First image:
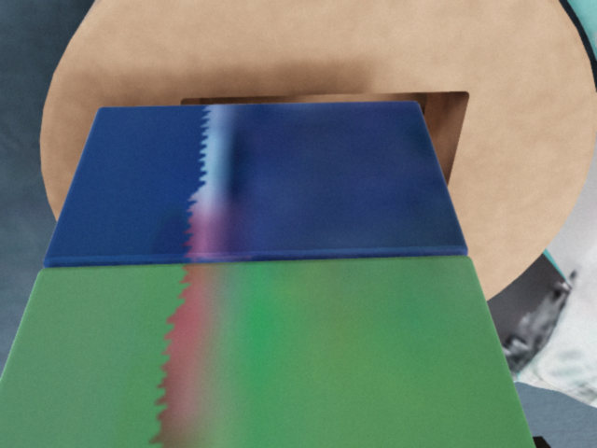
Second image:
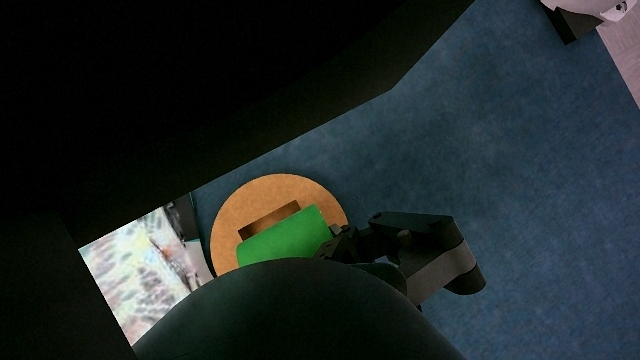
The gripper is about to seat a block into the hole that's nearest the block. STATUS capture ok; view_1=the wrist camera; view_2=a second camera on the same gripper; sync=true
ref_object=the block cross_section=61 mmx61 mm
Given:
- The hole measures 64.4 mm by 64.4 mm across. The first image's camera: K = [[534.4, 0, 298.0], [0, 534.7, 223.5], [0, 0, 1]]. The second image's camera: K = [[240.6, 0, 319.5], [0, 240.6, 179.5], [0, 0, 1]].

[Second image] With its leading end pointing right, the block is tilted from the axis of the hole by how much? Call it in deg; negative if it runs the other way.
2

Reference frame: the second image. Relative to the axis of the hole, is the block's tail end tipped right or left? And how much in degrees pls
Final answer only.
2° left

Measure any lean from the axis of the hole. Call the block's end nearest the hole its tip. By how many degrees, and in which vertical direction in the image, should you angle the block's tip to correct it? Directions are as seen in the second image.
5° up

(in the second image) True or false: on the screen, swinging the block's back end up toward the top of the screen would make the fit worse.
True

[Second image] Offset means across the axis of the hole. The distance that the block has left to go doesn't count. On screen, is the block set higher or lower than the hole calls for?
lower

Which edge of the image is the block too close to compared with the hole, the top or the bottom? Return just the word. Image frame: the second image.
bottom

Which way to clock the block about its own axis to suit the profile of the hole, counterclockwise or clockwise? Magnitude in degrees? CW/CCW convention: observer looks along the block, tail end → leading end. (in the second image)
0°

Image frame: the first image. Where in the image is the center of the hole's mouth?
(322, 206)

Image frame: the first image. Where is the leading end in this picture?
(265, 212)

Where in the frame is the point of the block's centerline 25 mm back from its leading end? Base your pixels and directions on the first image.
(266, 303)

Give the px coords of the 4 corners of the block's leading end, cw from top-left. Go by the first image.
(96, 104), (419, 97), (381, 287), (157, 294)

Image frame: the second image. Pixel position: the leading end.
(299, 247)

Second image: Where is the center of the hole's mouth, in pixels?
(282, 243)

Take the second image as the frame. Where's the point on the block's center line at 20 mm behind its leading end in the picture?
(298, 251)

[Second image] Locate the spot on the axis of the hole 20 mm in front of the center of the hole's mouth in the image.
(280, 248)

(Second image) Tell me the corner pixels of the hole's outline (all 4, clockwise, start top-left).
(237, 230), (295, 199), (325, 255), (268, 288)

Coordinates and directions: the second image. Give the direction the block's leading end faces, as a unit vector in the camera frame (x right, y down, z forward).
[-0.05, 0.11, 0.99]

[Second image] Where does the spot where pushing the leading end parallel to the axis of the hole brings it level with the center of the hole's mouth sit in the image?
(299, 244)

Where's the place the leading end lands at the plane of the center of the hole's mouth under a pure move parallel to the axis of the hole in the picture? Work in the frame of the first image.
(265, 180)
